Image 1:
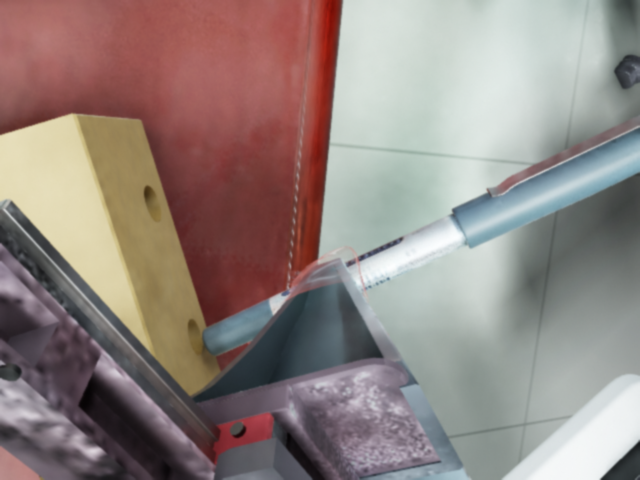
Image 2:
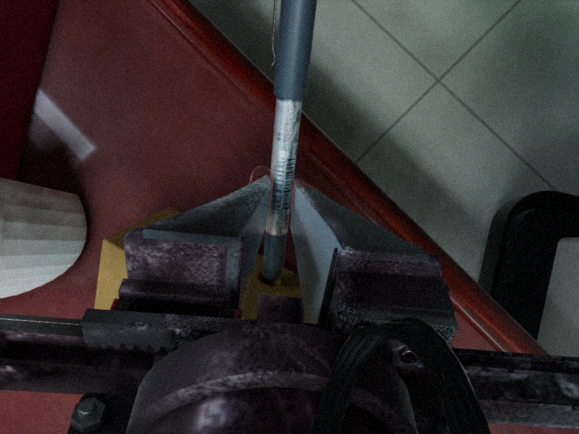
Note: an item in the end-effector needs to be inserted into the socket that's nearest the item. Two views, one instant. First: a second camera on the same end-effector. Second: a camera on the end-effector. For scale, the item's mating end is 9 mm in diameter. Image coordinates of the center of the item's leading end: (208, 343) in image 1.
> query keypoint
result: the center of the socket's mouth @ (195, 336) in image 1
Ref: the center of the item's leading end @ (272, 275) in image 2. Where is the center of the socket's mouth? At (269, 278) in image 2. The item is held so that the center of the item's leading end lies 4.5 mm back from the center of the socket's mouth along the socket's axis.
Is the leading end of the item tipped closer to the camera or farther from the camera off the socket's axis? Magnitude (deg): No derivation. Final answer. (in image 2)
0 degrees

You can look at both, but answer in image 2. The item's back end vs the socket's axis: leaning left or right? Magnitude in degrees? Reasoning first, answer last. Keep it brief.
Leading end at (272, 275)
50 mm back along its center line: (282, 167)
If it were straight, that would be at (306, 173)
The difference has a component of 24.0 px left
At about 2.59 px/mm, that's 24.0 / 2.59 = 9.3 mm
Its back end leans asin(9.3 / 50) = 11° that way, so its leading end points right
=> left, 11 degrees

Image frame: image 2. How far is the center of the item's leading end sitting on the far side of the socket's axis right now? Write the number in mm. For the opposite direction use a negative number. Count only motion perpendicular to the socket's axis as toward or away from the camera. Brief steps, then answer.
Image 2: leading end at (272, 275), socket at (269, 278)
Image 1: leading end at (208, 343), socket at (195, 336)
Let g be the gap along the axis, d the offset away from image 2's camera, and s the offset to the right in image 2
s ≈ 0.8 mm
In image 2 it looks 1.4 mm out along the axis: 0.82 g + 0.58 d = 1.4
In image 1 it looks 2.7 mm across the axis (down is positive): -0.51 d + 0.86 s = 2.7
Solving: g = 4.5 mm, d = -3.9 mm
=> -3.9

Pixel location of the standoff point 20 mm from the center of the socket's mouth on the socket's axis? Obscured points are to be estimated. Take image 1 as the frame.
(260, 320)

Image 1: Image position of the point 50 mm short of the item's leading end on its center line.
(365, 272)

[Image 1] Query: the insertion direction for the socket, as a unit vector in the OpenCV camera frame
[-0.96, 0.26, 0.10]

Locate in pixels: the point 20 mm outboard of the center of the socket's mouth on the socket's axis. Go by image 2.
(281, 241)

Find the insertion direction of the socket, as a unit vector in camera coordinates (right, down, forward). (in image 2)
[-0.28, 0.84, 0.47]

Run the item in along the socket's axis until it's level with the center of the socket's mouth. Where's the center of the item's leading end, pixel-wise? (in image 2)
(269, 283)

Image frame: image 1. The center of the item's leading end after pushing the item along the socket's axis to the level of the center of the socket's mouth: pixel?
(194, 346)

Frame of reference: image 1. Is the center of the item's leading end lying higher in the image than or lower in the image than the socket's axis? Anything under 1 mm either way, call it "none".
lower

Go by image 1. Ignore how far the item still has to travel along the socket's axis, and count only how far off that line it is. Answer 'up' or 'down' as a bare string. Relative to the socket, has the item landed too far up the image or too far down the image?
down
